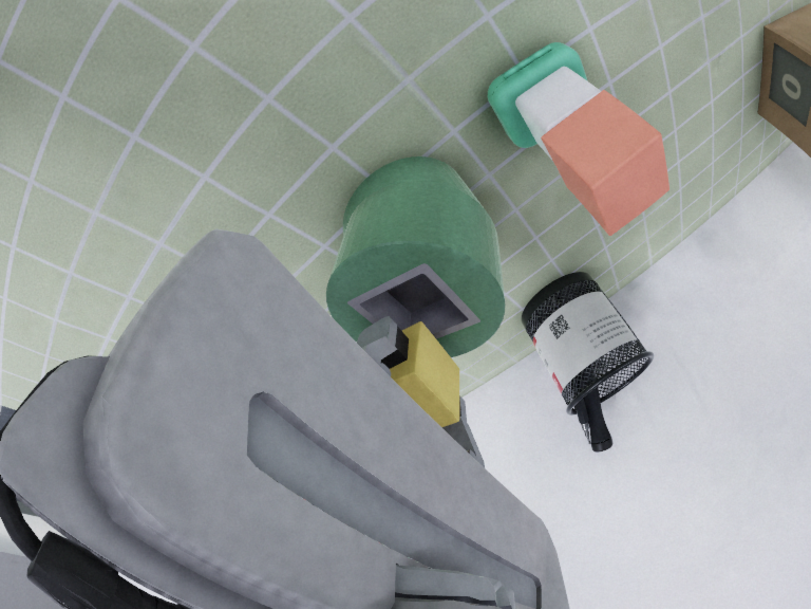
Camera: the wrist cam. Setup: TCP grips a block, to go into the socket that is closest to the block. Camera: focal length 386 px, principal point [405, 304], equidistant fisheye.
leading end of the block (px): [411, 358]
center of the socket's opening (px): [414, 312]
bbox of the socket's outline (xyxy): [358, 272, 469, 344]
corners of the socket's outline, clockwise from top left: [358, 304], [423, 272], [469, 320], [407, 344]
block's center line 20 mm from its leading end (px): [406, 388]
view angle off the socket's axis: 50°
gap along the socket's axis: 9 mm
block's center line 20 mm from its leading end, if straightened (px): [407, 395]
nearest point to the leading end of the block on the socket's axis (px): [412, 327]
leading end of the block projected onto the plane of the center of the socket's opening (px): [412, 344]

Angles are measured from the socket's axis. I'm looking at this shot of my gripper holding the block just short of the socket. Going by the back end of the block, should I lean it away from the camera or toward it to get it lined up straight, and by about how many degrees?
Away from the camera, 14°

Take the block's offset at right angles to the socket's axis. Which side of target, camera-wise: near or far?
Far.

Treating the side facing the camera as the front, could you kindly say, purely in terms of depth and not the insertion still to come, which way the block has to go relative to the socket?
Toward the front
